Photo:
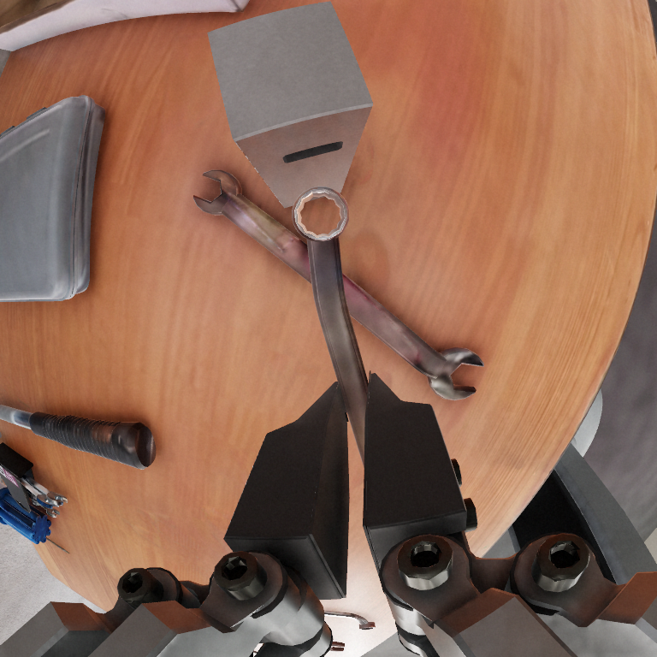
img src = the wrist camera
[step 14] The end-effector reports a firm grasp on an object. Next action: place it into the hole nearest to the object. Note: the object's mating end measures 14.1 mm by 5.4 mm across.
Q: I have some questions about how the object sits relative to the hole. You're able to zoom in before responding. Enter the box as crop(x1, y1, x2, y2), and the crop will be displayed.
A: crop(110, 70, 410, 370)
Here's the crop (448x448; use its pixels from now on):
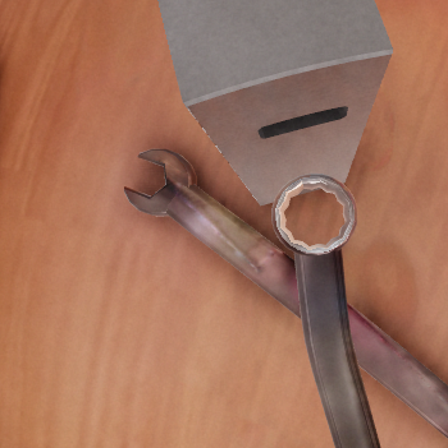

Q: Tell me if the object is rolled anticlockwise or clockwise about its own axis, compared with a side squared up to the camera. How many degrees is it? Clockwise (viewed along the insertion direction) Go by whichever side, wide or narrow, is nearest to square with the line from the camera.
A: Clockwise, 2 degrees

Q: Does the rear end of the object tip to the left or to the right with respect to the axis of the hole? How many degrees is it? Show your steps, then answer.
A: Leading end at (303, 176)
30 mm back along its center line: (350, 345)
If it were straight, that would be at (351, 345)
The difference has a component of 0.3 px to the left
At about 5.88 px/mm, that's 0.3 / 5.88 = 0.1 mm
Its rear end leans asin(0.1 / 30) = 0° that way
Final answer: 0 degrees

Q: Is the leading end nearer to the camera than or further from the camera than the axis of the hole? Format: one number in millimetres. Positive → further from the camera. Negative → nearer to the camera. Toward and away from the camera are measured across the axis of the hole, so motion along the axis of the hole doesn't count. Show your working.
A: Leading end at (303, 176), hole at (303, 122)
Gap along the axis ≈ 10.9 mm
Pushed straight in, it lands at (286, 118)
Its miss has a component of 7.9 px nearer to the camera
Scale that way ≈ 1.75 px/mm
Offset = 7.9 / 1.75 = 4.5 mm
Final answer: -4.5

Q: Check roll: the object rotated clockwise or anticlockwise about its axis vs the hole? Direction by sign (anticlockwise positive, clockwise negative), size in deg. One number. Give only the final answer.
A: 0

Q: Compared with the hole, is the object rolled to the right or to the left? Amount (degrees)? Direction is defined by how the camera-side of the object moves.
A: 0 degrees

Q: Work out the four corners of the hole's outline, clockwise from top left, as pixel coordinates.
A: (256, 128), (348, 104), (345, 118), (261, 140)
